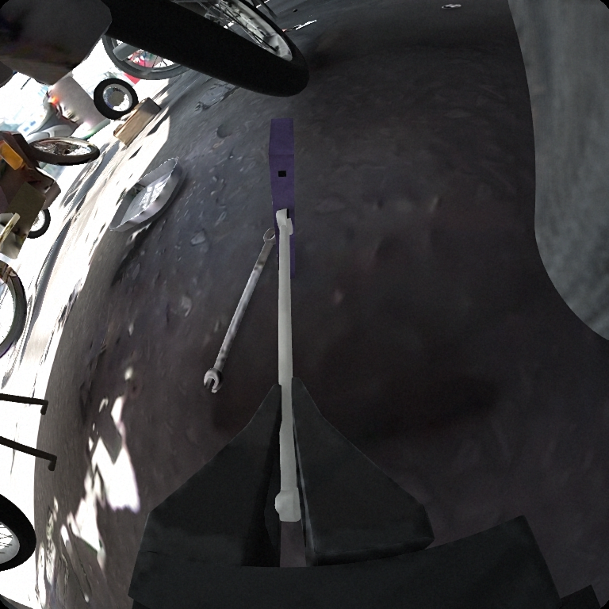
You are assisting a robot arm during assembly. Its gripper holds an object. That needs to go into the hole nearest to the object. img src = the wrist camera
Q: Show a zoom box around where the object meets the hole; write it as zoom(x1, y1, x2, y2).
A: zoom(210, 200, 350, 340)
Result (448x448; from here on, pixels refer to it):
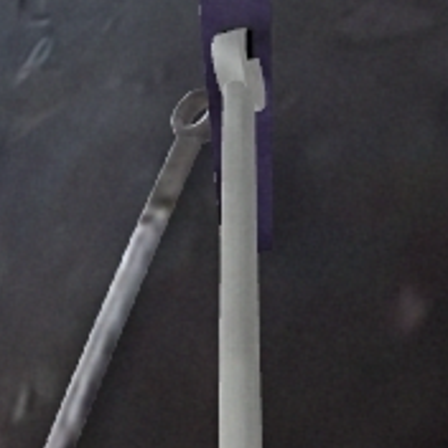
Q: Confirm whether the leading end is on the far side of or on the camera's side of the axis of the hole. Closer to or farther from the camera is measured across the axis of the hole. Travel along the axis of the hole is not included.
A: Camera's side
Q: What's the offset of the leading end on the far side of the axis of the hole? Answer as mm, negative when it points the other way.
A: -5
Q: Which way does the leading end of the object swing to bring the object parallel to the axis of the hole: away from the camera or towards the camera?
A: Towards
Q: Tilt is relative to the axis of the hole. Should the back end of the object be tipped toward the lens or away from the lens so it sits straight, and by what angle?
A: Away from the lens, 8°
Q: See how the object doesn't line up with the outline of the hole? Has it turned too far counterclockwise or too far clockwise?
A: counterclockwise
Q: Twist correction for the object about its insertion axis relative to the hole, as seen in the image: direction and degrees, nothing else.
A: clockwise 18°
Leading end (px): [239, 46]
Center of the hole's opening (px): [237, 58]
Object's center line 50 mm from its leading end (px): [239, 253]
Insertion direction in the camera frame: [-0.05, -0.90, 0.44]
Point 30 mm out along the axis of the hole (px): [238, 186]
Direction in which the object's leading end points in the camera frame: [-0.04, -0.83, 0.56]
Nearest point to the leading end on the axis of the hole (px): [237, 62]
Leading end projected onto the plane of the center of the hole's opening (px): [239, 42]
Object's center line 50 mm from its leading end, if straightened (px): [242, 279]
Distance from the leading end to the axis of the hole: 5 mm
